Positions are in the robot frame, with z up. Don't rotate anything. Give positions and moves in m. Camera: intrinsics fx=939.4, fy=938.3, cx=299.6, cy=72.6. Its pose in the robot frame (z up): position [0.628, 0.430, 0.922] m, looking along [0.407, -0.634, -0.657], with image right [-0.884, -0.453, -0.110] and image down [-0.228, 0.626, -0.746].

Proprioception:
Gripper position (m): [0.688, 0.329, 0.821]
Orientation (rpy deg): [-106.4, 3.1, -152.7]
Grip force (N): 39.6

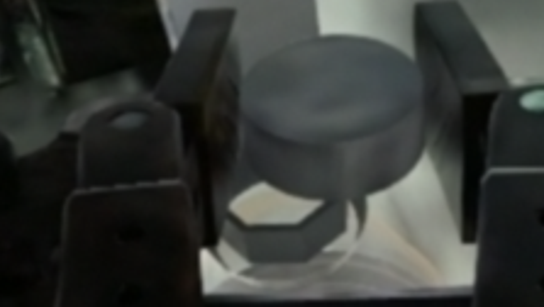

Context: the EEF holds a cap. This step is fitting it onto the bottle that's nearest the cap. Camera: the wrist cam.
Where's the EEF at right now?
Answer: [0.688, 0.329, 0.821]
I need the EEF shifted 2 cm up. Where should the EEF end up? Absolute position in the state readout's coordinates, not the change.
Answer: [0.688, 0.329, 0.841]
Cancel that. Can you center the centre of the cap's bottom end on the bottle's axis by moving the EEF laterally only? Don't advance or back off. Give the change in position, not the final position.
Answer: [0.007, 0.008, 0.000]
